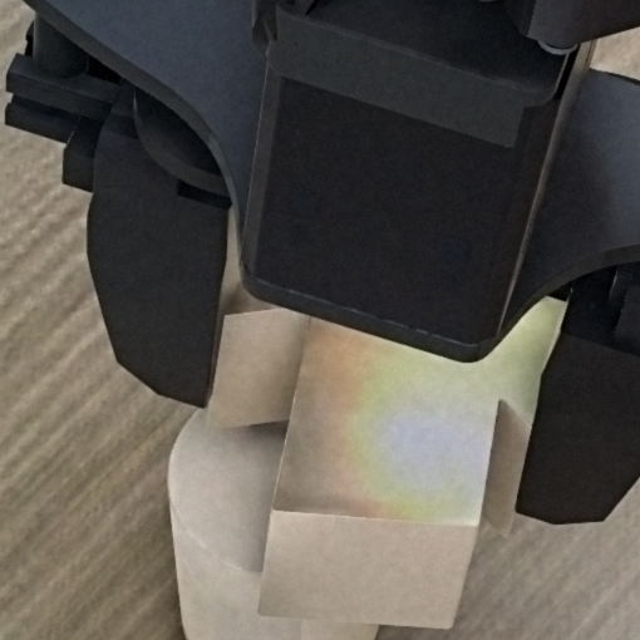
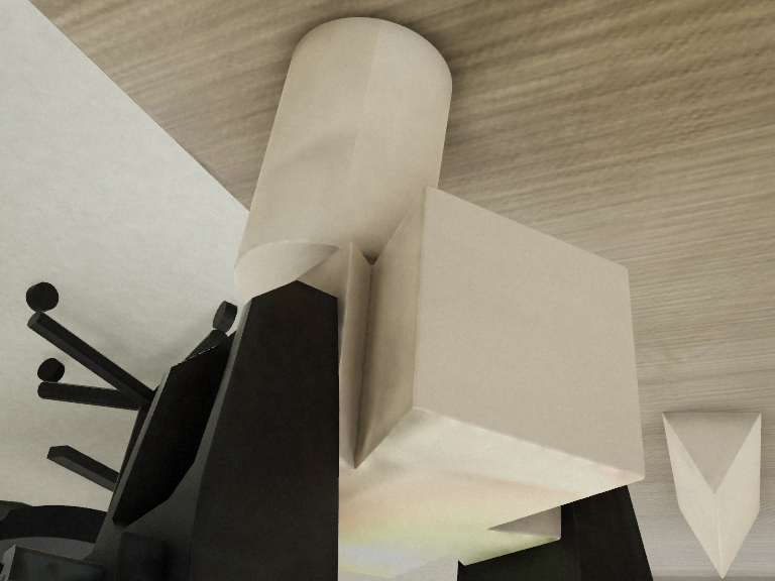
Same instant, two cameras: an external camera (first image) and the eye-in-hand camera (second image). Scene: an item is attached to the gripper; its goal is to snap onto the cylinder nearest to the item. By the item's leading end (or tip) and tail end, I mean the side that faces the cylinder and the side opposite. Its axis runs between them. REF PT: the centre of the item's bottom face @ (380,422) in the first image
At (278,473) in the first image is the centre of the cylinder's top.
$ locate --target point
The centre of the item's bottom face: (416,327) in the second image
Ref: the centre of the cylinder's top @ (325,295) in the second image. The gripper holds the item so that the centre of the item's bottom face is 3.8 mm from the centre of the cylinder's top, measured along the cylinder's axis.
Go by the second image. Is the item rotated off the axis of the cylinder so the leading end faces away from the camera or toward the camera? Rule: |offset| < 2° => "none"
none
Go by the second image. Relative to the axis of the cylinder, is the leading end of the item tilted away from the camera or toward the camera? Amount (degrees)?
1.4° away
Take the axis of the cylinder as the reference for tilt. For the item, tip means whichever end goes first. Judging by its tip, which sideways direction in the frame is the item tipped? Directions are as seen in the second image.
Left
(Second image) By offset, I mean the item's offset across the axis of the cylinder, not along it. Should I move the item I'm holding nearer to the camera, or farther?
I should move it farther.
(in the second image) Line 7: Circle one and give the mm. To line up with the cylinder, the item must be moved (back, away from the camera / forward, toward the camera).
Back, away from the camera, 2.2 mm
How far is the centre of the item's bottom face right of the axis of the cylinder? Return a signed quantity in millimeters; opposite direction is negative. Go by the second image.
14.5
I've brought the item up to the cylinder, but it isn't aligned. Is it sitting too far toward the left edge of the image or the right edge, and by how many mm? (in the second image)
The right edge, 14.5 mm
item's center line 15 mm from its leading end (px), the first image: (391,366)
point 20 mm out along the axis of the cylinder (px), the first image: (276,405)
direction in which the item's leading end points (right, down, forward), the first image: [-0.17, 0.54, 0.82]
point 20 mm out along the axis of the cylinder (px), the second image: (300,413)
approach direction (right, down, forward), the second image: [0.15, -0.85, 0.51]
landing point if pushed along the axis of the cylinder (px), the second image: (419,305)
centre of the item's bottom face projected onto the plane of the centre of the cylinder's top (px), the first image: (380,435)
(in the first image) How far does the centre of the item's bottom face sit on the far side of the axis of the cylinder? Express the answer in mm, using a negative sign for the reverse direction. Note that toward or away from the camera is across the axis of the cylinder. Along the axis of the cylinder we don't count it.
5.7
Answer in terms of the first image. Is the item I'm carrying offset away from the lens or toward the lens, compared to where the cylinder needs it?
It's offset away from the lens.
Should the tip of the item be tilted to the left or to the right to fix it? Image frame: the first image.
The tip should be tilted to the right.
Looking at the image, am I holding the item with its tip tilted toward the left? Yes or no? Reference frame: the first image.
Yes
